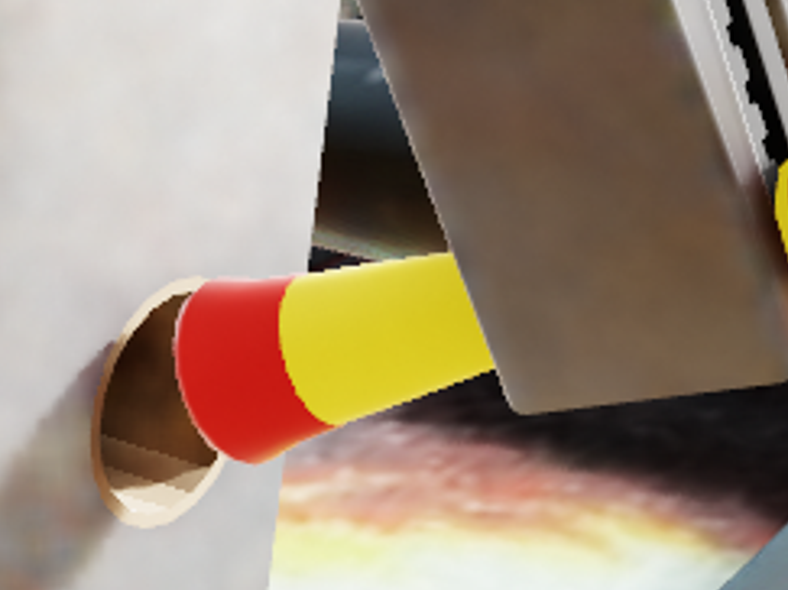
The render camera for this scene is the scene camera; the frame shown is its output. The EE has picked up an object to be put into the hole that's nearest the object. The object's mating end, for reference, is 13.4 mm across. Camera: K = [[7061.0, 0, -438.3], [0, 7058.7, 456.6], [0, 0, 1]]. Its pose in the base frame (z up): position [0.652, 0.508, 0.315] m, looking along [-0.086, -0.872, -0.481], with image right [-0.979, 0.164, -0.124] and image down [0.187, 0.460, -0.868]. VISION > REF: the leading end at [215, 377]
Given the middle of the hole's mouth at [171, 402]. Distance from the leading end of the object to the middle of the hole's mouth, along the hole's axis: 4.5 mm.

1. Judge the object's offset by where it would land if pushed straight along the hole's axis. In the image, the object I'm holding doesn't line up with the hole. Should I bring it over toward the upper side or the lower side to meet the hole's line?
lower
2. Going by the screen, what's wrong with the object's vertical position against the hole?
It's high
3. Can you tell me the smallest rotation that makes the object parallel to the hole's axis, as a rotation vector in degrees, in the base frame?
[-17, -14, -15]
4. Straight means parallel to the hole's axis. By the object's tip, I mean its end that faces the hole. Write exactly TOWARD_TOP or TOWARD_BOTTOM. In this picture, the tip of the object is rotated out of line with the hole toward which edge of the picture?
TOWARD_BOTTOM
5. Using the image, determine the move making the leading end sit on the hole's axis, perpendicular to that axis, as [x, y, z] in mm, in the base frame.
[-0.3, -0.2, -3.5]
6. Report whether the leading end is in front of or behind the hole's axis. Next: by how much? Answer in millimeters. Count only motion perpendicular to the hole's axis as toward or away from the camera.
2 mm in front
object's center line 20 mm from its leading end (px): [455, 314]
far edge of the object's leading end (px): [266, 392]
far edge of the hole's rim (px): [233, 421]
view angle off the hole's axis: 55°
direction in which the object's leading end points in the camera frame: [-0.77, 0.21, 0.60]
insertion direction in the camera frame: [-0.73, -0.25, 0.63]
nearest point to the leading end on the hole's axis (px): [221, 418]
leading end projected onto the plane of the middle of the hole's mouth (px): [164, 362]
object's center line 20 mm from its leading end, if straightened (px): [445, 447]
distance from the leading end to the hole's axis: 3 mm
